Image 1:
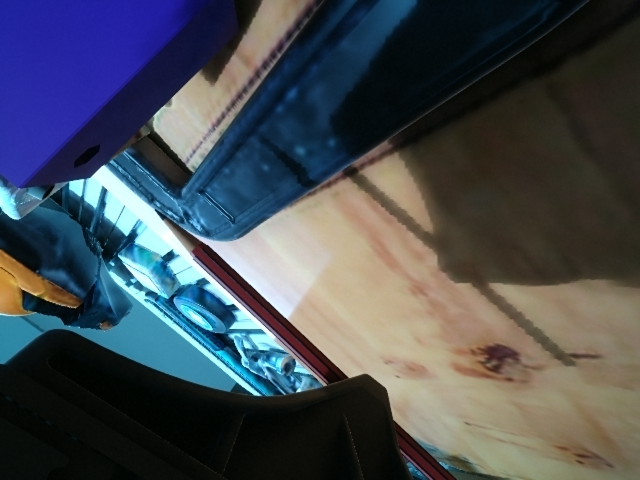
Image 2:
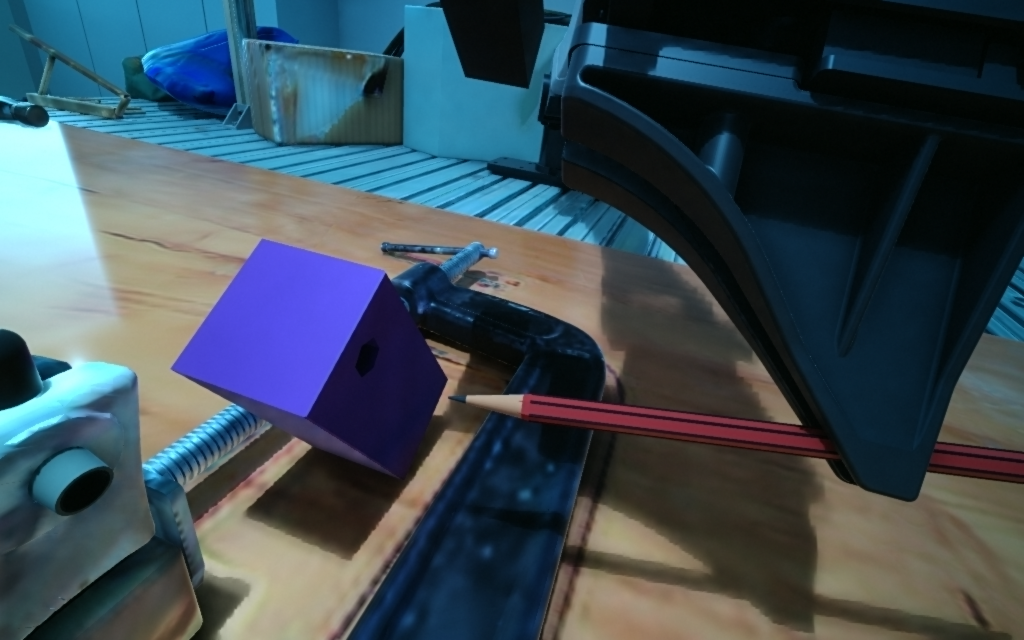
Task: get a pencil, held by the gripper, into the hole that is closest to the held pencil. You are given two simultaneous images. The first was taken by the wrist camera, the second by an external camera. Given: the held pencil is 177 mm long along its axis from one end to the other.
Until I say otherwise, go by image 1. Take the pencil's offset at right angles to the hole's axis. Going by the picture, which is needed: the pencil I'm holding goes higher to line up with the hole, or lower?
lower

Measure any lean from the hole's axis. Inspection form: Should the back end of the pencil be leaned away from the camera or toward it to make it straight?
The back end should be leaned 12° away from the camera.

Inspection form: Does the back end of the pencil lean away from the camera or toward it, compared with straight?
The back end leans 12° toward the camera.

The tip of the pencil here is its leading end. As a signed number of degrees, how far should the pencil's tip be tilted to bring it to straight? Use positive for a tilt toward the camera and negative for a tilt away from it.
+12°

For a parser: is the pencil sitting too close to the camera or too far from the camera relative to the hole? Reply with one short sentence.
It is too far from the camera.

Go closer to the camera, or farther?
Closer.
